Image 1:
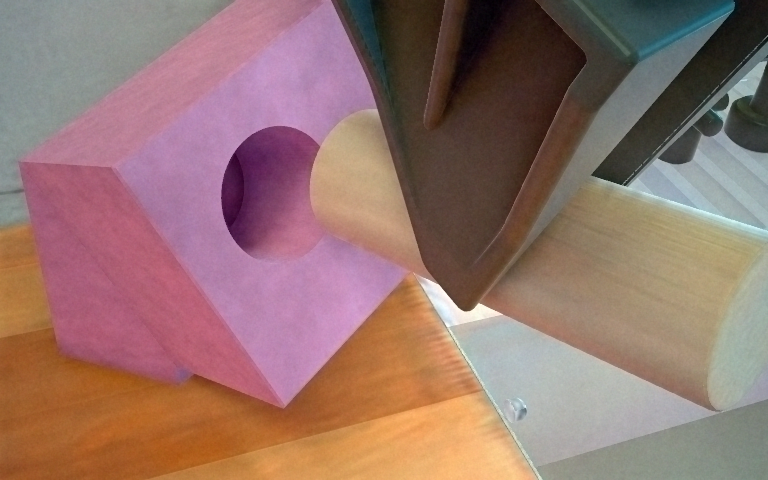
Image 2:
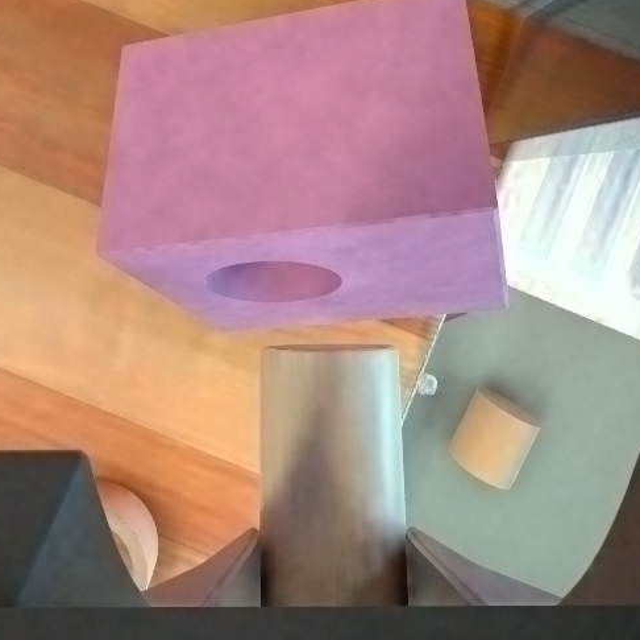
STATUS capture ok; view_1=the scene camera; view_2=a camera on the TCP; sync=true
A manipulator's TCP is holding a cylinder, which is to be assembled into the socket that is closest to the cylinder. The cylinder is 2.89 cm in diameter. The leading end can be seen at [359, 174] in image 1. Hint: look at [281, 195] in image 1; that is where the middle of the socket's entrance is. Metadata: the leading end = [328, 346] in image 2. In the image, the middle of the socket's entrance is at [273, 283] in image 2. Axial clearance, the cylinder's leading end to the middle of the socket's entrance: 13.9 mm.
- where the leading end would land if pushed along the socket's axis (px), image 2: [326, 281]
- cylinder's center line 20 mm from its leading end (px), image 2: [330, 448]
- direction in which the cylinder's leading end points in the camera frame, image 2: [-0.01, -0.97, 0.25]
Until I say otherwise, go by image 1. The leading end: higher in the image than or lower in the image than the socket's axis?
higher
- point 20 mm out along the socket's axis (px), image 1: [337, 200]
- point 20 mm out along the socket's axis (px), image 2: [272, 377]
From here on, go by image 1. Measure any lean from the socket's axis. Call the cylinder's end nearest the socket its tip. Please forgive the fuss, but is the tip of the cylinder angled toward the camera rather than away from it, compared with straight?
Yes
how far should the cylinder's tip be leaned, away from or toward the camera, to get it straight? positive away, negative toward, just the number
+6°
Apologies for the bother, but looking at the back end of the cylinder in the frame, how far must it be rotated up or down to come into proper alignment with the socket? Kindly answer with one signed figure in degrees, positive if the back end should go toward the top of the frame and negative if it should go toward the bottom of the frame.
+13°
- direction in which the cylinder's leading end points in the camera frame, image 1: [-0.70, -0.31, 0.65]
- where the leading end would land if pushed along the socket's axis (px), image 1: [320, 172]
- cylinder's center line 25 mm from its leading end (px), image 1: [444, 207]
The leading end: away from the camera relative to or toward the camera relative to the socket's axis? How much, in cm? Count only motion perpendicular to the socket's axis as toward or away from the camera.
1.03 cm away
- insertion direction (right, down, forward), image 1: [-0.66, -0.09, 0.75]
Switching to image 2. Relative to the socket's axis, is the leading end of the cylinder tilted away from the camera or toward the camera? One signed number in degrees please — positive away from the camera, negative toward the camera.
-14
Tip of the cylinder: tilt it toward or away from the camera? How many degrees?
Away, 14°
